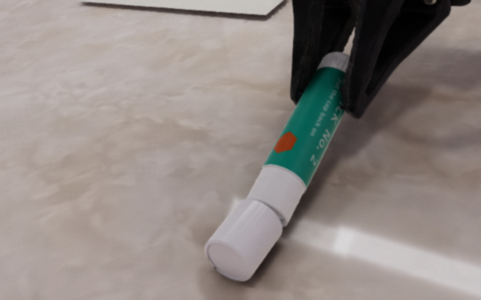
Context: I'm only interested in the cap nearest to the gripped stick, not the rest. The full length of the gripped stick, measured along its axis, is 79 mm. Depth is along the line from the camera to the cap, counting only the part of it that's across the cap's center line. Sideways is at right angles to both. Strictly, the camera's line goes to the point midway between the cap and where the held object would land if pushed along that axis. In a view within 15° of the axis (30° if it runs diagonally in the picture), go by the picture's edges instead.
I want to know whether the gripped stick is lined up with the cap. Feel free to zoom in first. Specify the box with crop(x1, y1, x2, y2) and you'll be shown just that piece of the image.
crop(180, 50, 380, 250)
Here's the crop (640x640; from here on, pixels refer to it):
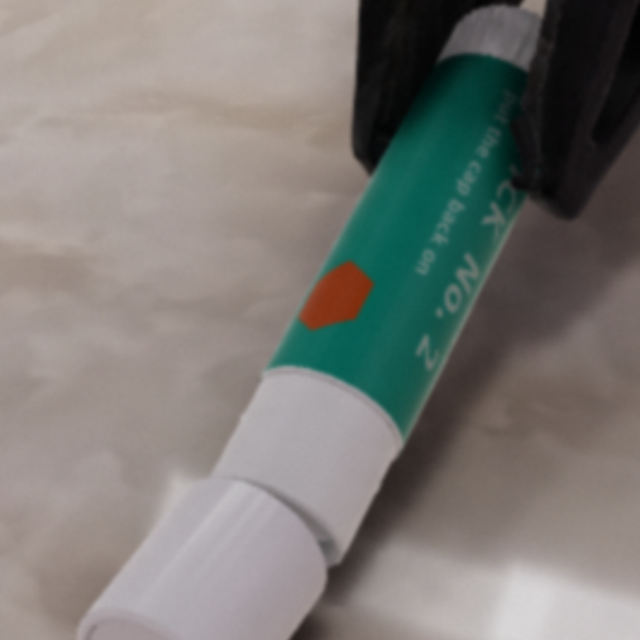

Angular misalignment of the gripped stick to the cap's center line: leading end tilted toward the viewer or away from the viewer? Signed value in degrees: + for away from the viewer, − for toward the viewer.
13

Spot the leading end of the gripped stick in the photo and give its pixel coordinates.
[271, 525]

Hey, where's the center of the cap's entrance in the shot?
[251, 543]

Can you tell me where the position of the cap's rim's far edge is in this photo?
[223, 580]

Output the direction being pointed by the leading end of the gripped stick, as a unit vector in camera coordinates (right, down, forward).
[-0.45, 0.76, -0.47]

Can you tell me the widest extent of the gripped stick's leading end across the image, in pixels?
154 px

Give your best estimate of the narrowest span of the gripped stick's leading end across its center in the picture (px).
60 px

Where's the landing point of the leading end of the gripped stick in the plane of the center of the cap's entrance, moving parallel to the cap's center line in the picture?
[256, 546]

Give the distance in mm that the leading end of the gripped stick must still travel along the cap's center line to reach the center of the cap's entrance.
3.7 mm

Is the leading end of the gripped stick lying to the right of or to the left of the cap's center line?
right

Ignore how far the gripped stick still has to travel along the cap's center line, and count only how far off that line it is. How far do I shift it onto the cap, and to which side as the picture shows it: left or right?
0.6 mm to the left

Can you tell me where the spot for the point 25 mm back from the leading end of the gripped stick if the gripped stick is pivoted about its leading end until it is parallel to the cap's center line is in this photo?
[368, 396]

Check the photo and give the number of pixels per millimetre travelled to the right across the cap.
8.8

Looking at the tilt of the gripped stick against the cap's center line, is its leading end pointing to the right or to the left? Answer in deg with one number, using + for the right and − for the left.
8

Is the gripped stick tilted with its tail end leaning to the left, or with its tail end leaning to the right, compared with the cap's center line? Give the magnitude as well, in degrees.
left, 8°

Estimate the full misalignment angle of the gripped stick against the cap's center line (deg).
16°
